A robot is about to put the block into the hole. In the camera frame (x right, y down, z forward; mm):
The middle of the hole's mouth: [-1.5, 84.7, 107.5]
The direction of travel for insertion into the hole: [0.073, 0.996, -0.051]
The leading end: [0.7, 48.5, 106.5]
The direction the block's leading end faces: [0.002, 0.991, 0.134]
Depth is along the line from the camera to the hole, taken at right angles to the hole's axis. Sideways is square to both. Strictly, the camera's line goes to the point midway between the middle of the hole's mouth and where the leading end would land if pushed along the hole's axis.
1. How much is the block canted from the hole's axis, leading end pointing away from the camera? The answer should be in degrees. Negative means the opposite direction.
10.8
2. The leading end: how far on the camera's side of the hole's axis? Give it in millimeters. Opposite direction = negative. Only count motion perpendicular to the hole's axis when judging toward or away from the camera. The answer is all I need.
3.1
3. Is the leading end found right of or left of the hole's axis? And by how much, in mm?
right, 4.7 mm
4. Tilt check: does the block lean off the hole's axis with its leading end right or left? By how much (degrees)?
left, 3.5°
